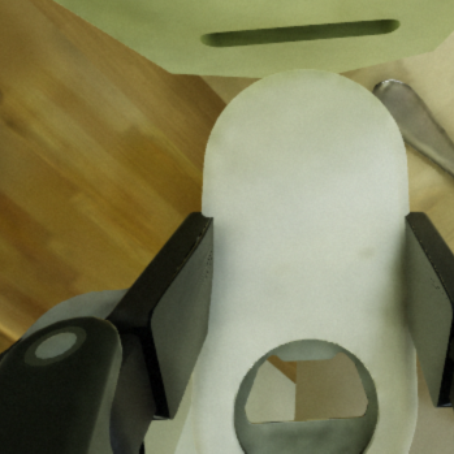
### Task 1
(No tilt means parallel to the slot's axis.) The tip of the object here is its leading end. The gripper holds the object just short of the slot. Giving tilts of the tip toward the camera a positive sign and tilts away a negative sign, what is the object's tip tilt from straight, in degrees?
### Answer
-11.6°
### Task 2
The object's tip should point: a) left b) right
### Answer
a
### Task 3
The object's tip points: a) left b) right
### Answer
b
